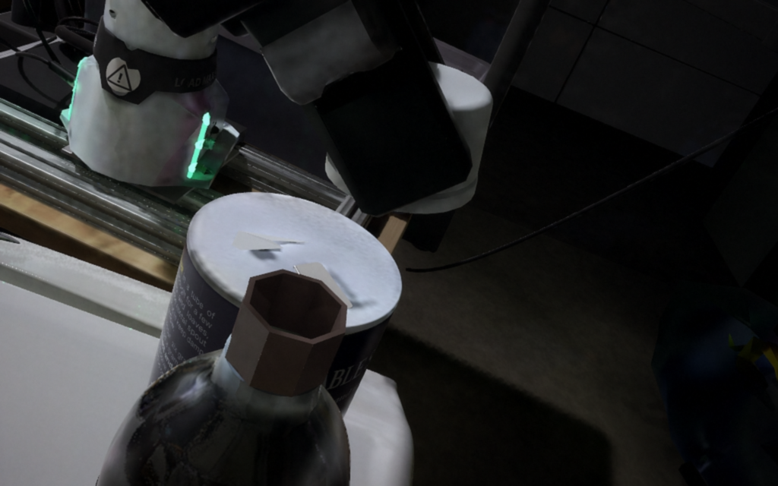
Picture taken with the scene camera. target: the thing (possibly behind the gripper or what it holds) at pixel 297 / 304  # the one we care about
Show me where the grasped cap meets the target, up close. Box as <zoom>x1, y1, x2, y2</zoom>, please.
<zoom>150, 30, 580, 460</zoom>
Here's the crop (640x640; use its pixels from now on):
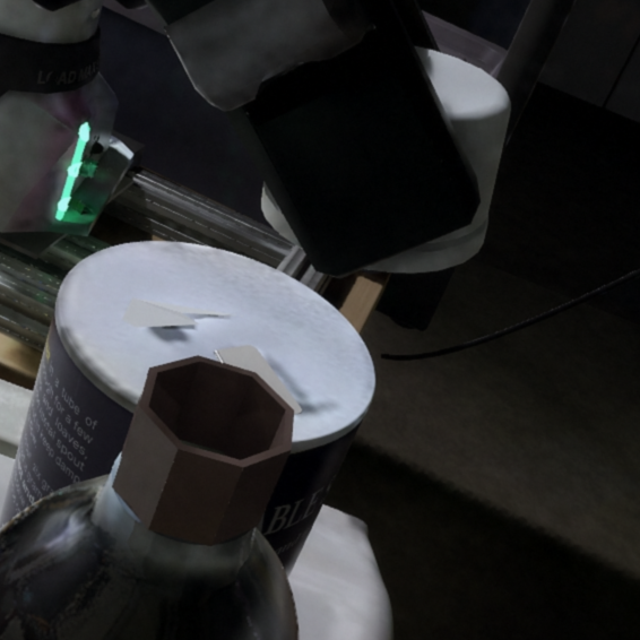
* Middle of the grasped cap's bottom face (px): (372, 218)
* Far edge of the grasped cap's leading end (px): (386, 175)
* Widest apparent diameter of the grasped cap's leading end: 225 px
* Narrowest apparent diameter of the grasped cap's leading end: 97 px

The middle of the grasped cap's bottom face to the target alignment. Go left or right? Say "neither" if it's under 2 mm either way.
Left
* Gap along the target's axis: 38.9 mm
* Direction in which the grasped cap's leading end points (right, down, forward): [-0.15, 0.84, 0.51]
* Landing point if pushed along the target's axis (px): (282, 429)
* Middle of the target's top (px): (220, 407)

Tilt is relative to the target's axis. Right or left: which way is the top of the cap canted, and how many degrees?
Left, 12 degrees

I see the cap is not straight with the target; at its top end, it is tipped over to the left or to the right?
It is tipped to the left.
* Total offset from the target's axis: 10.3 mm
